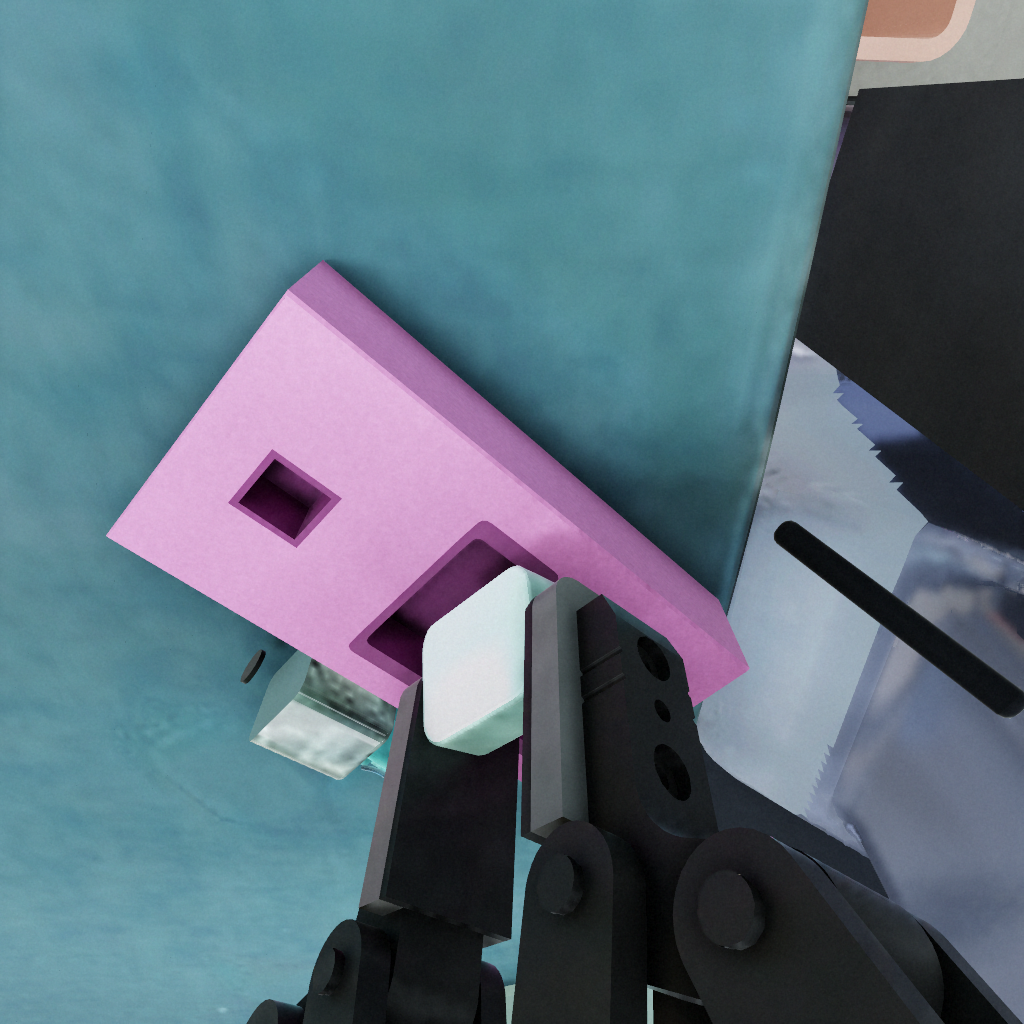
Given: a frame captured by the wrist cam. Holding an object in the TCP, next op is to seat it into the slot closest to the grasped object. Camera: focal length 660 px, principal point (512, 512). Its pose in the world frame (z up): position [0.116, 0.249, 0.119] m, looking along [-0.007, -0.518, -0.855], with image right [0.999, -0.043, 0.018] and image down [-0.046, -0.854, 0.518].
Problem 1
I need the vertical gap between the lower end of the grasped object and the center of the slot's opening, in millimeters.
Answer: 8 mm

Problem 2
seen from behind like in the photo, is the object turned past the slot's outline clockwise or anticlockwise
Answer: anticlockwise

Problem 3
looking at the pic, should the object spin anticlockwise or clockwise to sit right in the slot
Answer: clockwise

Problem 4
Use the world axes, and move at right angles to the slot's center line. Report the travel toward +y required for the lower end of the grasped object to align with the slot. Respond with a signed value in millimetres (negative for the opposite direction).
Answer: -7

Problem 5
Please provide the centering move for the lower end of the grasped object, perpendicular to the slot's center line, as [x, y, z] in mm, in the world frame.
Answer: [-8.0, -7.2, 0.0]

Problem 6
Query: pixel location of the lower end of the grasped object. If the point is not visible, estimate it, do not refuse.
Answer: (489, 607)

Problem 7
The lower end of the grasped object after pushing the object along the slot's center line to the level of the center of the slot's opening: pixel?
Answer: (490, 580)

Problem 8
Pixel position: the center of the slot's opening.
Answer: (450, 613)

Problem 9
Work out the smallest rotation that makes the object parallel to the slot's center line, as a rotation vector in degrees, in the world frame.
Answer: [-17, -3, 0]

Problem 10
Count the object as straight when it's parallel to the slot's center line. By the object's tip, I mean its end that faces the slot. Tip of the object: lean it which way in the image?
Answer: Right

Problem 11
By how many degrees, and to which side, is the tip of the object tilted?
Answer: 5° to the left

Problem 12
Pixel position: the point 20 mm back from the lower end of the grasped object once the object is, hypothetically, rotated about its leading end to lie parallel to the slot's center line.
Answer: (488, 695)

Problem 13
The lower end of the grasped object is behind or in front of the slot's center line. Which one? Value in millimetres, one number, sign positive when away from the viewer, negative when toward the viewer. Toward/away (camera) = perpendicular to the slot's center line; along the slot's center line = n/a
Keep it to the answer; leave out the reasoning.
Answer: -8

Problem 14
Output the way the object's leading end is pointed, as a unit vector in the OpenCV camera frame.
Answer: [-0.08, -0.74, 0.67]

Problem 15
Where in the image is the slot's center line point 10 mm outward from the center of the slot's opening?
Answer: (446, 650)

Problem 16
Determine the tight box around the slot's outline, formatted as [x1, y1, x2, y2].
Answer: [363, 535, 541, 680]

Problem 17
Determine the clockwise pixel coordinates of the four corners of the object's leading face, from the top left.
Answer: (422, 632), (519, 559), (562, 581), (464, 648)

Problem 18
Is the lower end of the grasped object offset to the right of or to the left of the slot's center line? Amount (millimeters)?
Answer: Right, 7 mm

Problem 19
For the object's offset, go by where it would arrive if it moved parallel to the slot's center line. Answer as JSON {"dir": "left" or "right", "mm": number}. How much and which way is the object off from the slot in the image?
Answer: {"dir": "right", "mm": 7}

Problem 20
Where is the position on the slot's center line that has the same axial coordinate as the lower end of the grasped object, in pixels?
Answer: (447, 641)

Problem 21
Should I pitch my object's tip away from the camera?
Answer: Yes.

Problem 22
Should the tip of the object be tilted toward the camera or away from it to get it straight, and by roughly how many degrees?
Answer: Away from the camera, 16°
